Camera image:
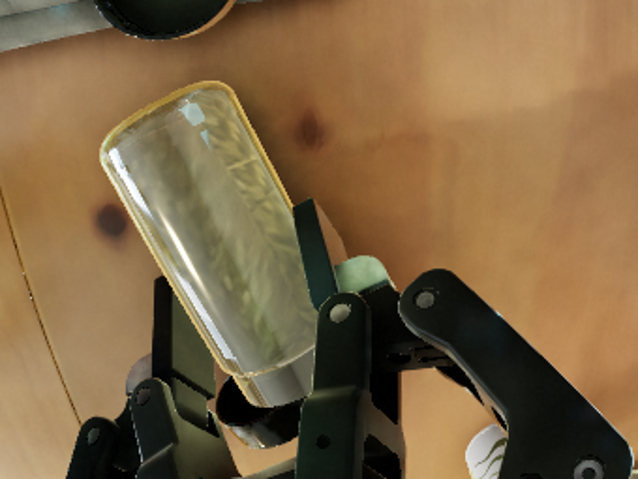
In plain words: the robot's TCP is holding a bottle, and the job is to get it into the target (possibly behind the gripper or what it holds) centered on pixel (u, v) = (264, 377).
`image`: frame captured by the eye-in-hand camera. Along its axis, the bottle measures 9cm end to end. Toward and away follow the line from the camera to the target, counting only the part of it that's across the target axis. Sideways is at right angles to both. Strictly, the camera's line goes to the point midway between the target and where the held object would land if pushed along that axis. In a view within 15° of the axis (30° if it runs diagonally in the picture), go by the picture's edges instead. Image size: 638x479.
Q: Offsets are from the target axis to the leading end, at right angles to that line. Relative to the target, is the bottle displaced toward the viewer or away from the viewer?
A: Toward the viewer

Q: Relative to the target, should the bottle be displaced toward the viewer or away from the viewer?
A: Away from the viewer

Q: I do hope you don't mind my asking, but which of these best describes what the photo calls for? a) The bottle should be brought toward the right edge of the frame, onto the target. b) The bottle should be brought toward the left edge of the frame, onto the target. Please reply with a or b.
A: b

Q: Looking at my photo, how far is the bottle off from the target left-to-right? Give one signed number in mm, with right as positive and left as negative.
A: +11.7 mm

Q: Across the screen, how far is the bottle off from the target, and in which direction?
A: 11.7 mm to the right

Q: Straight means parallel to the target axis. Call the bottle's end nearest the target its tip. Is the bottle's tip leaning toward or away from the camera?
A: It's leaning toward the camera.

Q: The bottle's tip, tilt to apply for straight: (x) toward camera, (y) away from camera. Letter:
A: y

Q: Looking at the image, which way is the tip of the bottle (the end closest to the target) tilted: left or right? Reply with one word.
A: left

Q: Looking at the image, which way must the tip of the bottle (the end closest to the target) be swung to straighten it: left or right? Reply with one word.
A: right

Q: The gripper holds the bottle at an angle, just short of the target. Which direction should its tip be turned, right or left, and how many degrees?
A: Right, 7 degrees
